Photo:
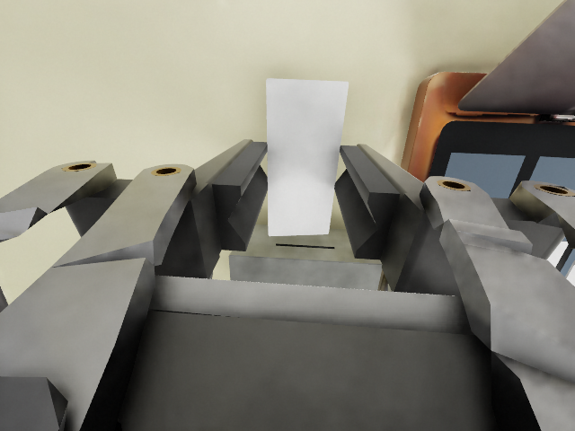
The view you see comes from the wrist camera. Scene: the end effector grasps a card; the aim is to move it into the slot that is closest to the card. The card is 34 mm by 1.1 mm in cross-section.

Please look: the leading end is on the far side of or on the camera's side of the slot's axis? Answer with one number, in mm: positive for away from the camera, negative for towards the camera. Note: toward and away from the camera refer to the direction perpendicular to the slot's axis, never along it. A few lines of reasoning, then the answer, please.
Leading end at (298, 234), slot at (305, 246)
Gap along the axis ≈ 10.1 mm
Pushed straight in, it lands at (297, 250)
Its miss has a component of 4.8 px towards the camera
Scale that way ≈ 0.84 px/mm
Offset = 4.8 / 0.84 = 5.7 mm
Final answer: -5.7
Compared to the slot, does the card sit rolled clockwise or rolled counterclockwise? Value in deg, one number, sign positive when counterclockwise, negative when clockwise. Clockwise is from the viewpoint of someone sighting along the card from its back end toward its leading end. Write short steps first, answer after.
Across its leading end, its midline runs from (268, 235) to (328, 233)
Matched to the slot, that would run from (268, 233) to (329, 236)
So it's rolled about 10° counterclockwise
Final answer: 10
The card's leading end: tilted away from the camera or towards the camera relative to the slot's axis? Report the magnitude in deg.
Away, 7°
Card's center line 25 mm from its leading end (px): (301, 193)
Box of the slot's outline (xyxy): [275, 243, 335, 249]
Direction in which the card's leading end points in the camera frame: [-0.03, 0.88, 0.46]
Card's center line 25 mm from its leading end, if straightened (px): (301, 191)
